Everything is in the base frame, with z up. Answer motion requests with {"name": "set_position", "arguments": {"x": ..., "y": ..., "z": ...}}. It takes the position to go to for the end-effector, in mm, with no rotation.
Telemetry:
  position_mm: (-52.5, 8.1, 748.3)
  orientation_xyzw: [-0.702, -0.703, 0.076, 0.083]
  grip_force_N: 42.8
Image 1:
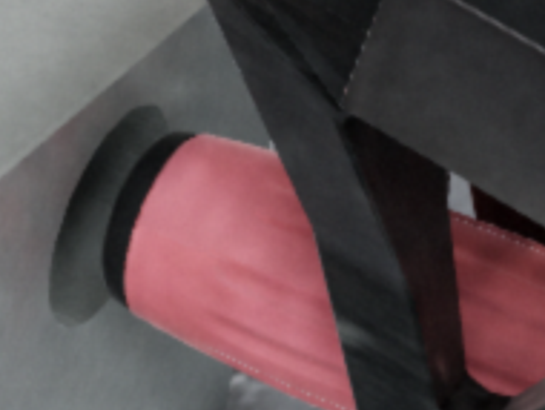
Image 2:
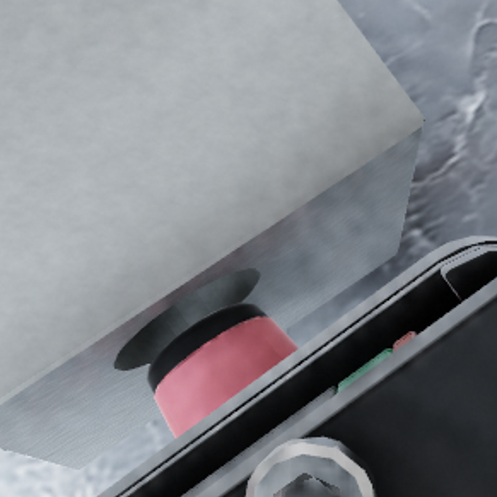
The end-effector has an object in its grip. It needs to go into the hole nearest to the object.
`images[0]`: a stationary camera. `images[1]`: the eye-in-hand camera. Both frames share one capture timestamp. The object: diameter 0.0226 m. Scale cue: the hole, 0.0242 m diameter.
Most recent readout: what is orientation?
[-0.702, -0.703, 0.076, 0.083]
